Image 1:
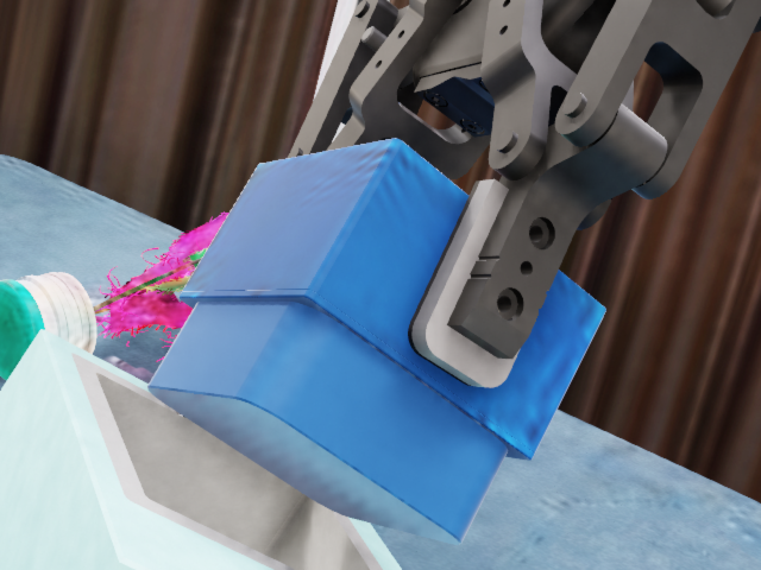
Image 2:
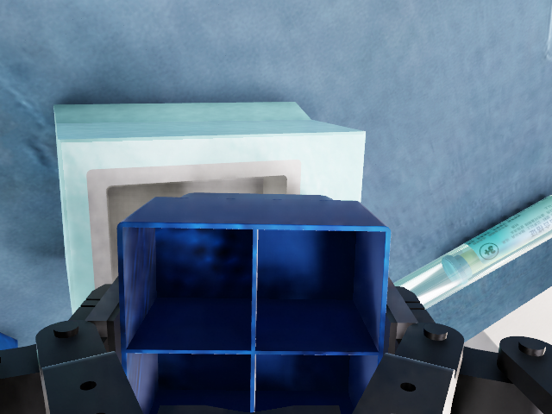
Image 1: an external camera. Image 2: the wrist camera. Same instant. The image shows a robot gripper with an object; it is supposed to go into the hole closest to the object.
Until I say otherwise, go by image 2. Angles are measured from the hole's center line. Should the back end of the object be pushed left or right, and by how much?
Right, 22°
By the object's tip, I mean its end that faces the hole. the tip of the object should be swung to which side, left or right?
left
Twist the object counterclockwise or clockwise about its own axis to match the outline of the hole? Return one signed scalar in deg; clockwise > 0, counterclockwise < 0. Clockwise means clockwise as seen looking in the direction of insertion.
-1
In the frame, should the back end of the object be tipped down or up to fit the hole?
down
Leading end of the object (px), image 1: (298, 464)
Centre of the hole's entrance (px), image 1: (242, 490)
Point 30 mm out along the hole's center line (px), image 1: (316, 381)
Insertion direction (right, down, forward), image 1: [-0.56, 0.82, 0.09]
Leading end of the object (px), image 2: (256, 276)
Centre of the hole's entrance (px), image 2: (204, 266)
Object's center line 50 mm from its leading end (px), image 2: (253, 335)
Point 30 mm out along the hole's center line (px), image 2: (229, 299)
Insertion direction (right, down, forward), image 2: [-0.39, -0.25, 0.88]
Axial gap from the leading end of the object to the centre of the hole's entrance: 15.2 mm
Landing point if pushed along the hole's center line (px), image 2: (242, 261)
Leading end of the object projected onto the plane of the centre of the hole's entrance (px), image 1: (259, 521)
